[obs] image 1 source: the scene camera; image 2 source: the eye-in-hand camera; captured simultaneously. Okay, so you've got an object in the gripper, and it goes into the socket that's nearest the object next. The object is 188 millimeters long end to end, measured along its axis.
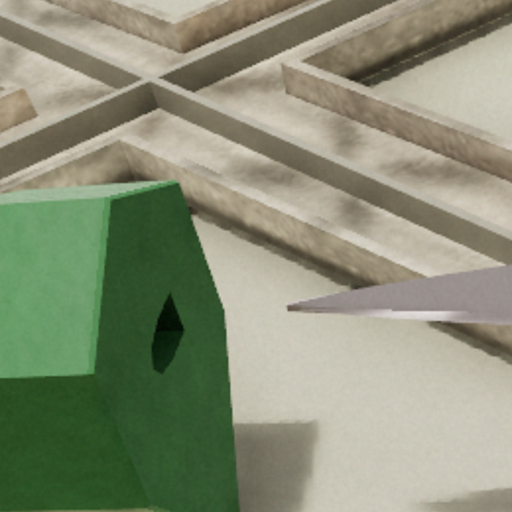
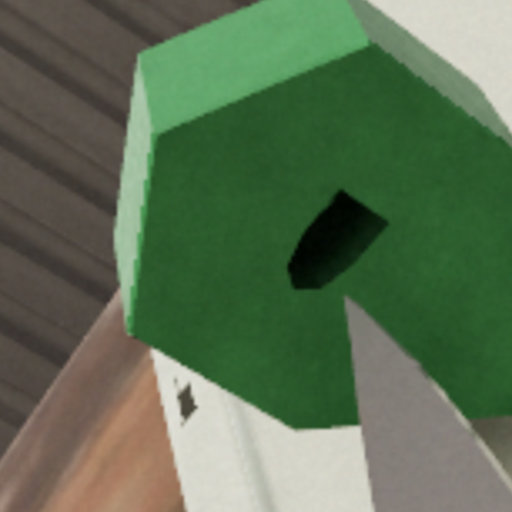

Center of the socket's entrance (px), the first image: [165, 339]
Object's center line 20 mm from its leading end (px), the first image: [455, 299]
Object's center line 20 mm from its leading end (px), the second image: [398, 425]
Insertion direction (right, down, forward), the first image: [-0.97, 0.02, 0.22]
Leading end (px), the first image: [287, 307]
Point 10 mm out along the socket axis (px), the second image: [348, 298]
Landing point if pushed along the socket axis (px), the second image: [318, 221]
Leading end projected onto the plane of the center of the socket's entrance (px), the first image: [162, 313]
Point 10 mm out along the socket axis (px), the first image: [245, 336]
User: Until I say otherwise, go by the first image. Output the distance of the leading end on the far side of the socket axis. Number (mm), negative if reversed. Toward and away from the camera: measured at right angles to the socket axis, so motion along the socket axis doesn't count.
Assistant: -0.4
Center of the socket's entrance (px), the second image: [329, 248]
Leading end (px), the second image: [348, 299]
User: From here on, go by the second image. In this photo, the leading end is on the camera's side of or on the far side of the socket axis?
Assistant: Camera's side
